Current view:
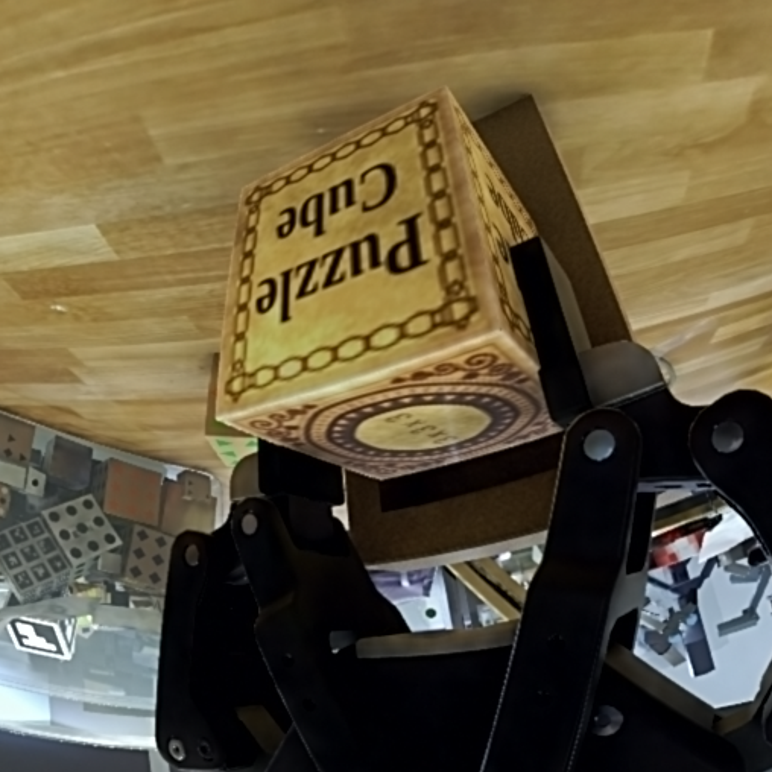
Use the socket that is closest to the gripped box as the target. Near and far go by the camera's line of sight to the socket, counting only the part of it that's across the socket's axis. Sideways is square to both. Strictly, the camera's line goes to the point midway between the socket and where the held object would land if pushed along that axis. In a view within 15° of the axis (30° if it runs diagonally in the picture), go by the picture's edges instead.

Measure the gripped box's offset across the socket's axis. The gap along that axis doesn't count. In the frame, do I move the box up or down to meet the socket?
down
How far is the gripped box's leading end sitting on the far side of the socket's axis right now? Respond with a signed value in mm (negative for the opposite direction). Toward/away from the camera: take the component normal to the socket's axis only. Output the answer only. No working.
0
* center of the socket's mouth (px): [461, 384]
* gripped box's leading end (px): [461, 350]
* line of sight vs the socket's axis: 32 degrees
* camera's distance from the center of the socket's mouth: 16.0 cm
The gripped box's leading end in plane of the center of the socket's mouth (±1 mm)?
no
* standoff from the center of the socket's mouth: 11 mm
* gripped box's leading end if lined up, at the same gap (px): [443, 372]
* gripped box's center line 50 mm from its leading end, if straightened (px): [354, 259]
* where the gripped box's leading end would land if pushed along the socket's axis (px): [478, 363]
